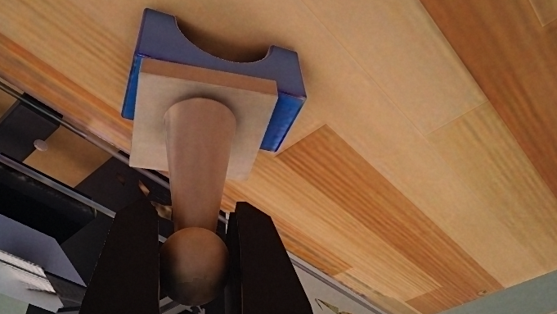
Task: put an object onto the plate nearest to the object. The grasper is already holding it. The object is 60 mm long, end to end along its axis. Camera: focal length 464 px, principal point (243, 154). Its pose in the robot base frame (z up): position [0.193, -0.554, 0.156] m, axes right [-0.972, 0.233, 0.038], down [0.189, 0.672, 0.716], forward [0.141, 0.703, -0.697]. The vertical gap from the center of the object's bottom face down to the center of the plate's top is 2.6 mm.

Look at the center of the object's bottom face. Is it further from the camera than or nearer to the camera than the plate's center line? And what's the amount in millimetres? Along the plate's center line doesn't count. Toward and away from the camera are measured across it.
Nearer, 8.1 mm
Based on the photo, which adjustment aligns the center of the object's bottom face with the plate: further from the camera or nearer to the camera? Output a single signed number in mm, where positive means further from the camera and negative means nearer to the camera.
8.1
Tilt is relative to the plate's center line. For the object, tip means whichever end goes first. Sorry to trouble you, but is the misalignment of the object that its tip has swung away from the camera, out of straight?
No
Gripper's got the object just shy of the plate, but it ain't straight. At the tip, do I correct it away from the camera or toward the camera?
Away
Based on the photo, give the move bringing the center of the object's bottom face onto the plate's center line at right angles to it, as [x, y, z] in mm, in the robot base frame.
[2.7, 7.6, 0.0]
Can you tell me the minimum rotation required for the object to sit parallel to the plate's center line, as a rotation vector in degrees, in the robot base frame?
[7, -3, 0]
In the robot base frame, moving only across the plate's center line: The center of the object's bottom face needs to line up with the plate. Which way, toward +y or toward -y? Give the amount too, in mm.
+y, 7.6 mm
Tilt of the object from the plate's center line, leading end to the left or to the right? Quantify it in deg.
0°
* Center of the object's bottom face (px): (199, 121)
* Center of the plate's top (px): (199, 134)
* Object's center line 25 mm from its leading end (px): (197, 185)
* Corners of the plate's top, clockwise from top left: (137, 72), (280, 96), (247, 182), (128, 167)
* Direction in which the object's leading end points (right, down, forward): [-0.02, -0.80, 0.60]
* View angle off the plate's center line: 43°
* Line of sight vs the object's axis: 49°
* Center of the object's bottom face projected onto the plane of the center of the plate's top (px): (200, 116)
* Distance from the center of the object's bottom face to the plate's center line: 8.1 mm
